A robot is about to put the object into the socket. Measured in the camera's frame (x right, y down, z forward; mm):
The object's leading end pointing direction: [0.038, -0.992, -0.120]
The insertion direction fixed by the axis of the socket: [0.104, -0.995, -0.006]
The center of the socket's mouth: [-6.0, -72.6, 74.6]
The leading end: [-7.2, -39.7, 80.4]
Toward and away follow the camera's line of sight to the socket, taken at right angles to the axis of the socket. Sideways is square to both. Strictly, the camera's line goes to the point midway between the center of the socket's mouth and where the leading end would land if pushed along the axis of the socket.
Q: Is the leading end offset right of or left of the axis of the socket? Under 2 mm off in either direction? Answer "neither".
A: Right
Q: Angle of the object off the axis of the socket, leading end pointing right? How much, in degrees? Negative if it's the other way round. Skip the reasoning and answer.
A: -5
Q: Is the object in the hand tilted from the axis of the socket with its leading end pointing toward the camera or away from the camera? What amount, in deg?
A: Toward, 6 degrees
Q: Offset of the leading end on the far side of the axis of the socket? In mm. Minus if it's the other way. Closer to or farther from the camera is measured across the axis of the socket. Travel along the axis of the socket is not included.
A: 5.2
